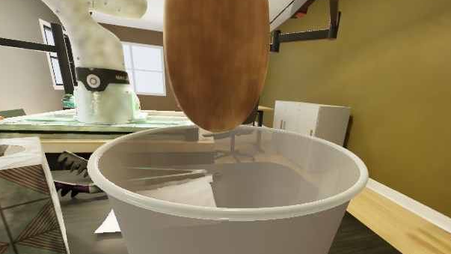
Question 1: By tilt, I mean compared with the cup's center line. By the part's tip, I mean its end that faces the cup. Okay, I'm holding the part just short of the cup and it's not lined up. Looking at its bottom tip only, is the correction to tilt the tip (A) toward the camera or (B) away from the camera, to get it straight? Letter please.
B

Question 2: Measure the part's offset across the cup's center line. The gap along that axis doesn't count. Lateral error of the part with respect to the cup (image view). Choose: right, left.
Left

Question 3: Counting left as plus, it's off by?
8.4 mm

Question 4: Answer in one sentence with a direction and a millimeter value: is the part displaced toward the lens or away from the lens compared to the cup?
It is displaced 13.8 mm away from the lens.

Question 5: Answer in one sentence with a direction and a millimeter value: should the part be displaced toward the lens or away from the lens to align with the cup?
It should be displaced 13.8 mm toward the lens.
